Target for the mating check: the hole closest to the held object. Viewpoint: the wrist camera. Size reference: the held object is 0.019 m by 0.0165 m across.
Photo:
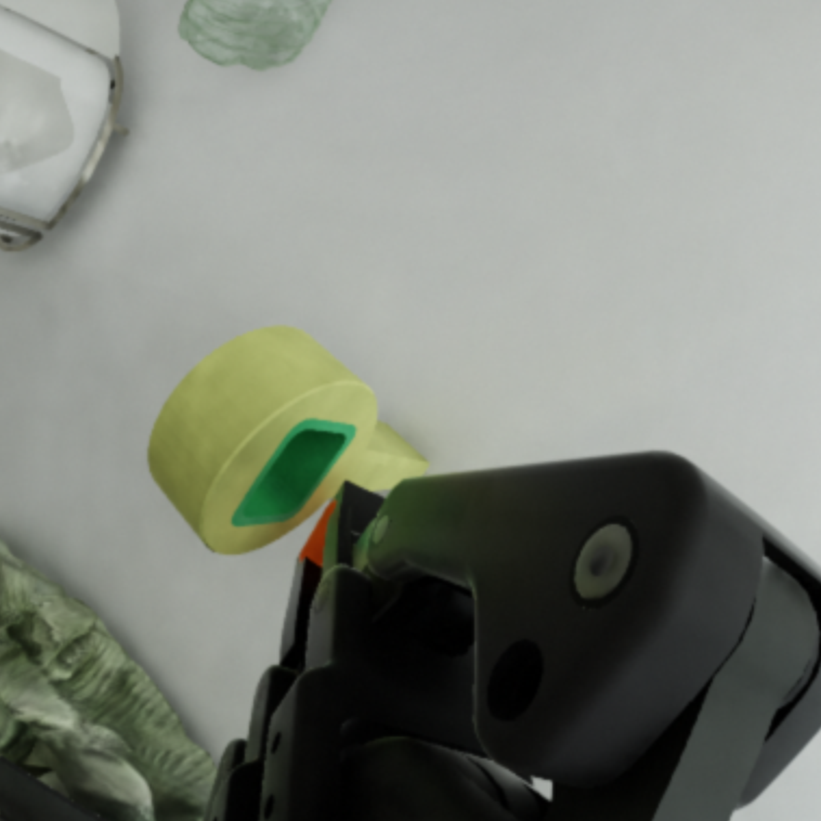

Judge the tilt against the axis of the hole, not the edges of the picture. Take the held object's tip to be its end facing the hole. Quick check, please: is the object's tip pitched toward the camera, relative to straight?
Yes
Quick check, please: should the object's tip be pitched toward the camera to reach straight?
No
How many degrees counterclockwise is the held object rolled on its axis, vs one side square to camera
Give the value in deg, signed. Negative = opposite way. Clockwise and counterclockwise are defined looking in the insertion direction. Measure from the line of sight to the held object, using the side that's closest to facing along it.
30
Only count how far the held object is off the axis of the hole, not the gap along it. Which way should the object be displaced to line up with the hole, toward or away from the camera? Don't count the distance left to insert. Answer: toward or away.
toward
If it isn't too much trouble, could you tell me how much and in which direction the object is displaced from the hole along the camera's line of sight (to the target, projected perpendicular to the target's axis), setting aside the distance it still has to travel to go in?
12.4 mm away from the camera
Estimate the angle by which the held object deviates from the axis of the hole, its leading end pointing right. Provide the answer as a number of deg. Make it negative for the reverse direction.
-10
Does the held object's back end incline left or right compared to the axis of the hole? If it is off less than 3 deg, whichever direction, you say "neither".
right
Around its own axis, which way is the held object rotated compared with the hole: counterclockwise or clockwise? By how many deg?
counterclockwise, 8 deg
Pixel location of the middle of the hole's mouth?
[295, 474]
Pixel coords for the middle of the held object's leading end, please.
[323, 520]
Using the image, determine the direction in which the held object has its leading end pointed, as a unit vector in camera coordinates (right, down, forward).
[-0.82, -0.57, 0.06]
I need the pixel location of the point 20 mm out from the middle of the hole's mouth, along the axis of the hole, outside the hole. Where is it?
[356, 538]
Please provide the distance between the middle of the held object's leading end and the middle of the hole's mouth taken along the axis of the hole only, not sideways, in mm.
7.5 mm
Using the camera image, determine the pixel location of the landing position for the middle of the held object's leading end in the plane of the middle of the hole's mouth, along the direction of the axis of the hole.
[302, 499]
